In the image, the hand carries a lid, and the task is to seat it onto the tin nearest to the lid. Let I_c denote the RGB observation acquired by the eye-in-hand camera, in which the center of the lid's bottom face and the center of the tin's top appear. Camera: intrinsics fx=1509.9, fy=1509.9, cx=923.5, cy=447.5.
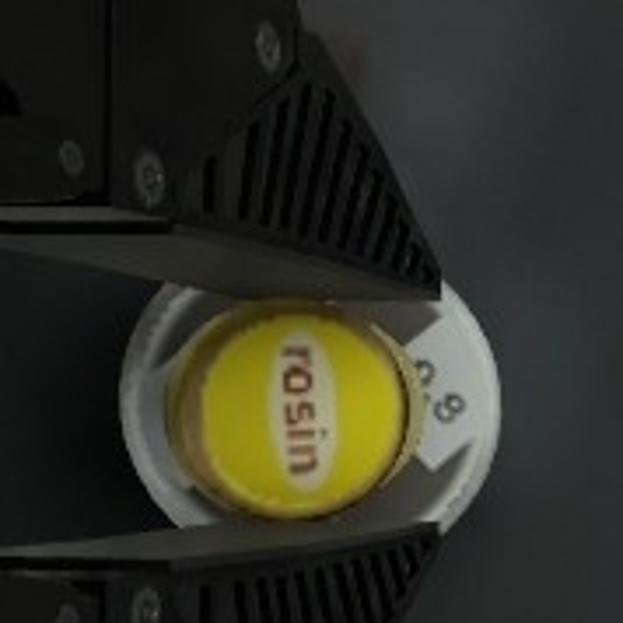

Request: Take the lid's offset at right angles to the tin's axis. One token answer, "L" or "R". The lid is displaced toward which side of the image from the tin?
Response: L
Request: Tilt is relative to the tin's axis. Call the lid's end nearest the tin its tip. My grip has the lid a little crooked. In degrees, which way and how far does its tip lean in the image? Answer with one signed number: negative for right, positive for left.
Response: 17°
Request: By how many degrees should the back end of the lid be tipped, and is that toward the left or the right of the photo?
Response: 17°, toward the left.
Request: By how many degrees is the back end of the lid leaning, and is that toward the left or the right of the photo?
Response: 17°, toward the right.
